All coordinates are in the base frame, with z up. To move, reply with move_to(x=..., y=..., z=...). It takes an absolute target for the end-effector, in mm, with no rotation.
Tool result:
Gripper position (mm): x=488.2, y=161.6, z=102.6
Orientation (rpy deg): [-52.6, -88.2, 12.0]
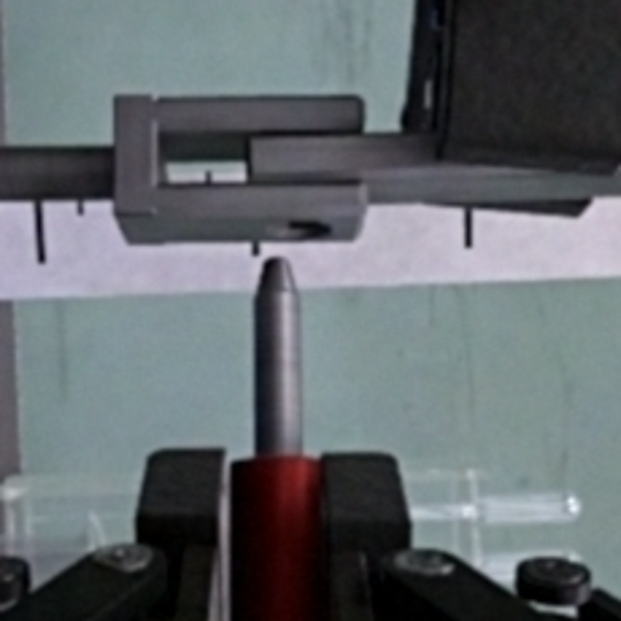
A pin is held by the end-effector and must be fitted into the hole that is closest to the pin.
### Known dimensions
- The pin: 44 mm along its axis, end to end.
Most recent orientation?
[-52.6, -88.2, 12.0]
